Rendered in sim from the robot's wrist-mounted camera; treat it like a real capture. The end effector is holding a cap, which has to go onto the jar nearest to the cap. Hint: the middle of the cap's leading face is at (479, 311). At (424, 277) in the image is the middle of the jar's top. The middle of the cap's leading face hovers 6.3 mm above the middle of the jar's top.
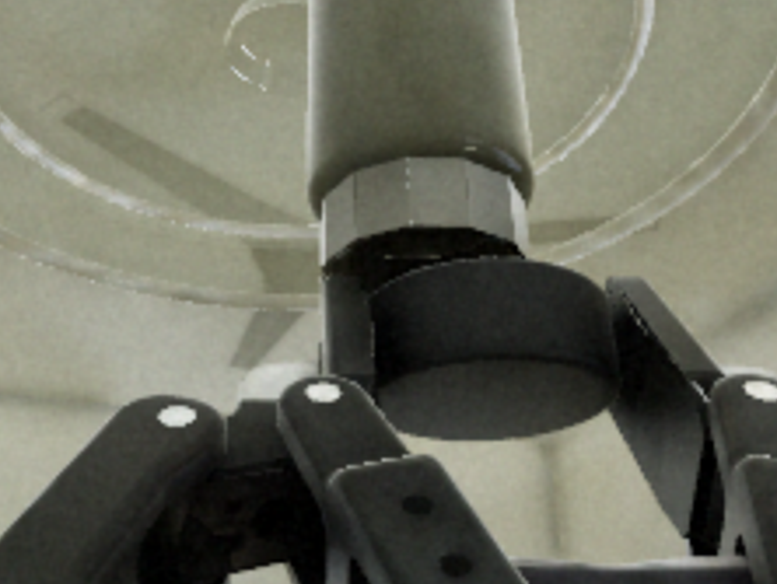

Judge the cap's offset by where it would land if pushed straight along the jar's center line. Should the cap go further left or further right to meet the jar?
left
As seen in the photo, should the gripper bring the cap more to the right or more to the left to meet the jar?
It should bring it more to the left.
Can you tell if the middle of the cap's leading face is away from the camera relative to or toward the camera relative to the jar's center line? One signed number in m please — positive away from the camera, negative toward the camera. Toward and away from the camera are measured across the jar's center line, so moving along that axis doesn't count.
0.0018
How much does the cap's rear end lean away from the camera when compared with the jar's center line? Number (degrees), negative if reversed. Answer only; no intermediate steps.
1
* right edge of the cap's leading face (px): (607, 303)
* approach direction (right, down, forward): [0.02, -0.87, 0.49]
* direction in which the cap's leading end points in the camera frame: [0.01, -0.88, 0.48]
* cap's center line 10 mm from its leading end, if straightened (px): (484, 364)
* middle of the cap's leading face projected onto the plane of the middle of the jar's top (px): (476, 279)
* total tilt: 1°
